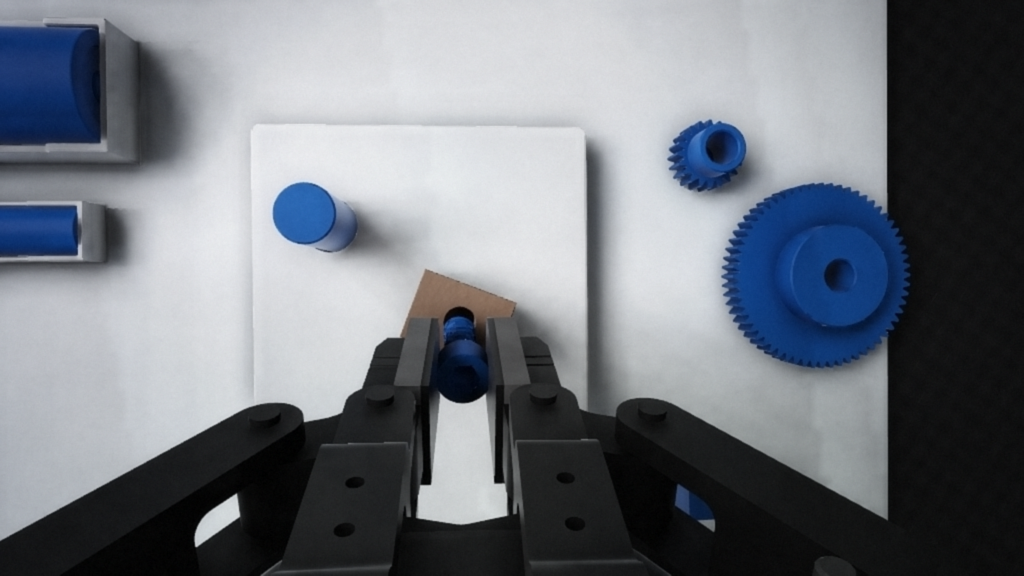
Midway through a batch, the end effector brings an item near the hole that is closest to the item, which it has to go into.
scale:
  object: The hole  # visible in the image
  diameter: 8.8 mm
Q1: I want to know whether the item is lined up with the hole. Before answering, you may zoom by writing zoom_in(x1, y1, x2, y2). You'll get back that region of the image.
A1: zoom_in(400, 260, 510, 370)
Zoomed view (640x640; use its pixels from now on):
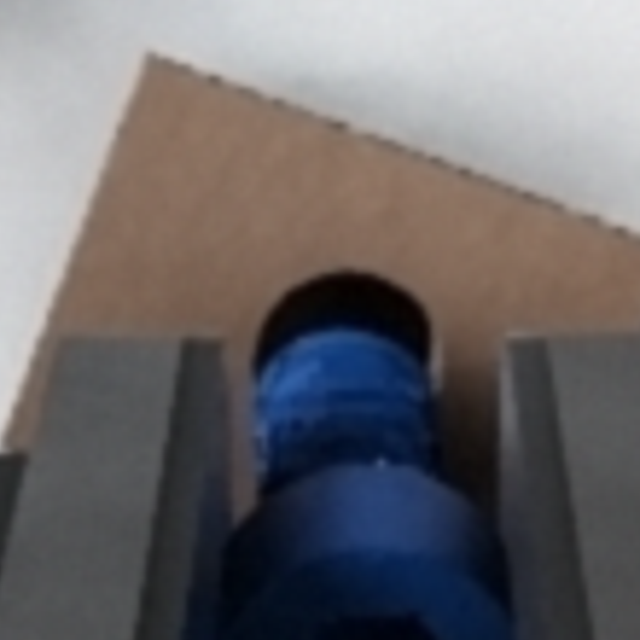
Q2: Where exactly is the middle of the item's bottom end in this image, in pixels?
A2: (344, 406)
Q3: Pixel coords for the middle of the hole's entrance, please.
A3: (347, 365)
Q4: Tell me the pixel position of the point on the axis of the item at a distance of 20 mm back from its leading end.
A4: (362, 601)
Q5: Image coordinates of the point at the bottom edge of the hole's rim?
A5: (348, 460)
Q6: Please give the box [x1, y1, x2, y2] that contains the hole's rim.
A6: [252, 270, 442, 460]
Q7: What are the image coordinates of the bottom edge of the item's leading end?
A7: (343, 489)
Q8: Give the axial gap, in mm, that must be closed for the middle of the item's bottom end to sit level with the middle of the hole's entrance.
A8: Unclear from nearly end-on: roughly 0 to 12 mm. A side view would settle it.
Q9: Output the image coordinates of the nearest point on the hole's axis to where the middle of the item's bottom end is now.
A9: (348, 370)
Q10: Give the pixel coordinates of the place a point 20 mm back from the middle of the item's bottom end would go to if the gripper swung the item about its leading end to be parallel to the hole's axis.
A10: (347, 443)
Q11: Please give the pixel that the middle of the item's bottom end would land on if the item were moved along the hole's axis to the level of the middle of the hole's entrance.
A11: (344, 400)
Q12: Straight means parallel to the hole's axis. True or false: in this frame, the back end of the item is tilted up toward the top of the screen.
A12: False
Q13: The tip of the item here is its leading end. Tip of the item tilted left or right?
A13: Left
